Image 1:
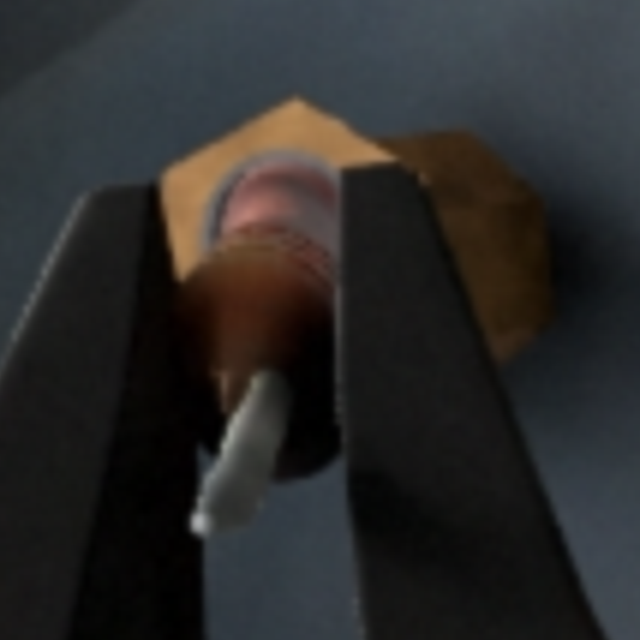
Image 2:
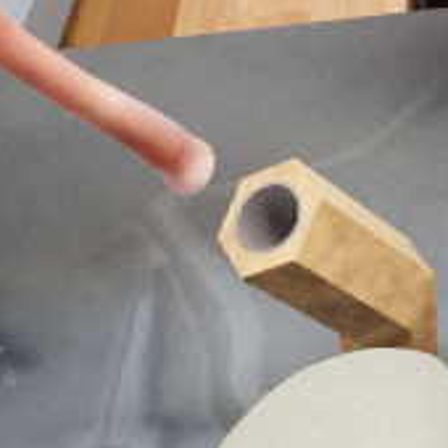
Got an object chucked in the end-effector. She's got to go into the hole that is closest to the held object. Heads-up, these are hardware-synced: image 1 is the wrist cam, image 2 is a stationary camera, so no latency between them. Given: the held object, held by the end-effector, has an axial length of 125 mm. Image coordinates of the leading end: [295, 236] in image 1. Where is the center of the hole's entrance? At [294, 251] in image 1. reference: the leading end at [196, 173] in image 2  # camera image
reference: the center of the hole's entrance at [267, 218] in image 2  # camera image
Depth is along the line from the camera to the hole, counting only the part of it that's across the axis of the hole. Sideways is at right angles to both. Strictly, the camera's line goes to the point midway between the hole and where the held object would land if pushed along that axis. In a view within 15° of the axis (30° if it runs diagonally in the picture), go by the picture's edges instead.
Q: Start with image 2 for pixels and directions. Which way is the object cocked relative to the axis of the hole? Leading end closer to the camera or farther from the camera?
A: closer
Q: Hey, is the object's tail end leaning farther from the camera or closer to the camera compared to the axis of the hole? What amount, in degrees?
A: farther, 7.2 degrees
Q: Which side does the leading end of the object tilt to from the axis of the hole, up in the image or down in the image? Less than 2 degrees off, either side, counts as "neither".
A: down
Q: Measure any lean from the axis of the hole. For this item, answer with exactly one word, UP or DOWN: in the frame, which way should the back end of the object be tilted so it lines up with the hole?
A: DOWN
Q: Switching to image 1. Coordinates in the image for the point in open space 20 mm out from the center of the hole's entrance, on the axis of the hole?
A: [294, 232]
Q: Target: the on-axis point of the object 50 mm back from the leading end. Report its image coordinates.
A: [284, 292]
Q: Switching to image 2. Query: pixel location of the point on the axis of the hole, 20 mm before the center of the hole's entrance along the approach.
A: [196, 173]
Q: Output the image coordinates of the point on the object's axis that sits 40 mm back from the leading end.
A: [11, 40]
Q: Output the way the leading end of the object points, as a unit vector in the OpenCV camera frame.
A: [0.62, 0.39, 0.68]
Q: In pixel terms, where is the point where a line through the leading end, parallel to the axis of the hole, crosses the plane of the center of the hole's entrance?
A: [266, 217]
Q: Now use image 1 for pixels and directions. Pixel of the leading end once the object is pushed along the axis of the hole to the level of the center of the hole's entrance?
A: [295, 254]
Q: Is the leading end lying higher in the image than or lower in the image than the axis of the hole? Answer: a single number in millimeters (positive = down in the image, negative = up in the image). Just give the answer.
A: 0.3
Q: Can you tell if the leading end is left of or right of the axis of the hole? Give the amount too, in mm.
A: 0.0 mm
